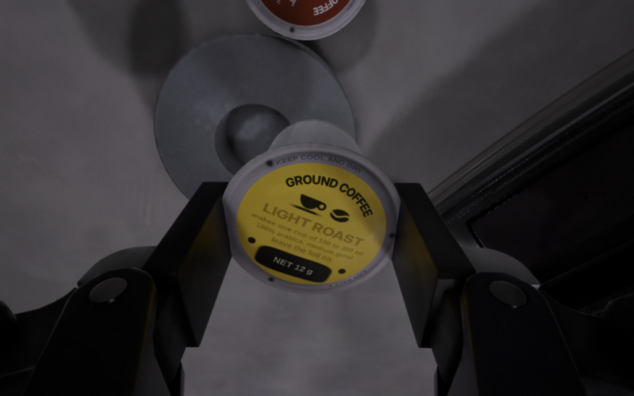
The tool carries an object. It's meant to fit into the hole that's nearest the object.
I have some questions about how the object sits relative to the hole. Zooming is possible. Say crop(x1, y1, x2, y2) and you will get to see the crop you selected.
crop(100, 0, 460, 360)
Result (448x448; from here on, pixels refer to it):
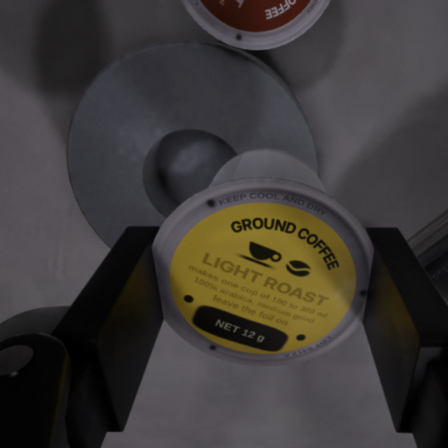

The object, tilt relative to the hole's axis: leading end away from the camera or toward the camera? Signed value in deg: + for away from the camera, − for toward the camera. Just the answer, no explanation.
-3

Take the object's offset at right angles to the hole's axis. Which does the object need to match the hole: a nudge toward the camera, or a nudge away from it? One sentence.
It needs a nudge away from the camera.

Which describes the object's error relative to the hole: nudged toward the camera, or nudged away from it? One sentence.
It's nudged toward the camera.
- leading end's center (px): [266, 204]
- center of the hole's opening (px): [194, 182]
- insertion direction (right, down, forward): [0.00, -0.47, 0.89]
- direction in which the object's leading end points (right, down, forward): [0.01, -0.51, 0.86]
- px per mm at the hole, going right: 2.6
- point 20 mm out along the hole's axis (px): [184, 200]
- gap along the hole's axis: 30 mm
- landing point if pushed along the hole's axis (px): [267, 175]
